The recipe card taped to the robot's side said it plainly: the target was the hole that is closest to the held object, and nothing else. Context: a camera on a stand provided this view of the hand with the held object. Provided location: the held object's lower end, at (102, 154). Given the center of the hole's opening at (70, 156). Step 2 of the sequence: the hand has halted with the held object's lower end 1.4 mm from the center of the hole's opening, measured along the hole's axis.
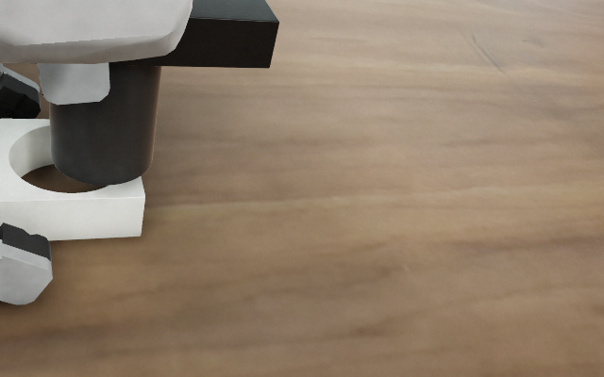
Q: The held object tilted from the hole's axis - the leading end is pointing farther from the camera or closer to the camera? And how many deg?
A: farther, 1 degree
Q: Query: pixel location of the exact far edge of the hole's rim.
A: (72, 124)
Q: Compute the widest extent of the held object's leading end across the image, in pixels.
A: 102 px
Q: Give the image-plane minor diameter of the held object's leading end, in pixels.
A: 60 px
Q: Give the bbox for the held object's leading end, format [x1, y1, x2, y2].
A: [50, 126, 152, 186]
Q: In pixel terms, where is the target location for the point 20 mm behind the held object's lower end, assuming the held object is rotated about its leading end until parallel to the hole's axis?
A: (105, 109)
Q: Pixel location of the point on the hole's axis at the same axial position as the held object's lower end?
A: (70, 153)
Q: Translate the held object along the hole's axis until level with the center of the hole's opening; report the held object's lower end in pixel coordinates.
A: (102, 157)
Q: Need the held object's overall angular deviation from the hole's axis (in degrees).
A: 1 degree
